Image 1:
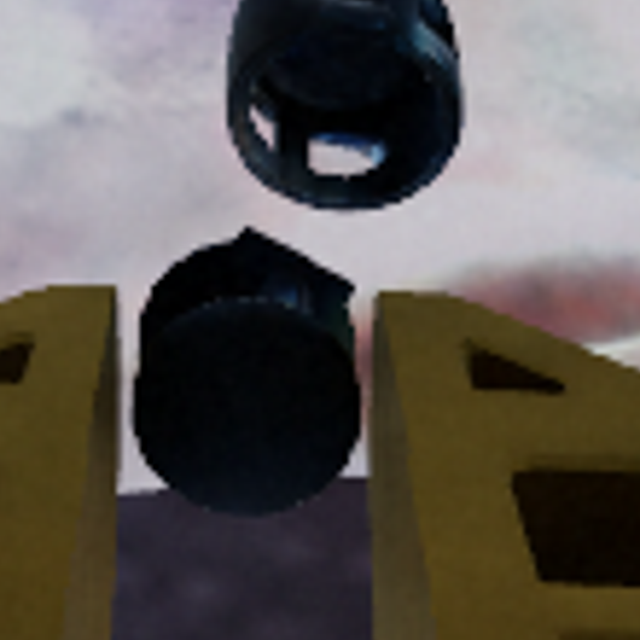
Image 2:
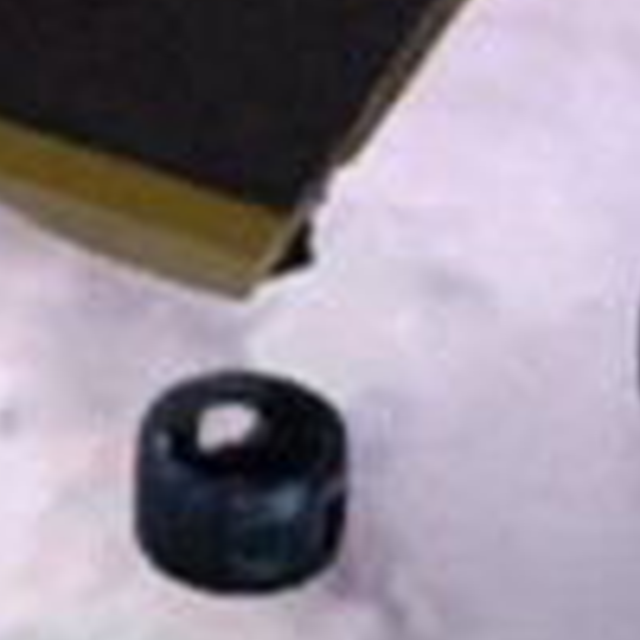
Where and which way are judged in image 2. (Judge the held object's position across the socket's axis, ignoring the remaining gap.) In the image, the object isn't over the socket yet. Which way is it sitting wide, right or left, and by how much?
Left, 2.3 mm

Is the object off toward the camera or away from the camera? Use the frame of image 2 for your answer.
away from the camera

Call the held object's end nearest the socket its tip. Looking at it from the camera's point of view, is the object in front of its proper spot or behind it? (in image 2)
behind

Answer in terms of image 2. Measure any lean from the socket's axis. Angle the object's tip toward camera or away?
toward

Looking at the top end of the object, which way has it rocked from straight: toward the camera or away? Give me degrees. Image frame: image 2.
Toward the camera, 7°

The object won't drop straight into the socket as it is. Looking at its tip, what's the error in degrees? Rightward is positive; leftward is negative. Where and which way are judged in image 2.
-11°
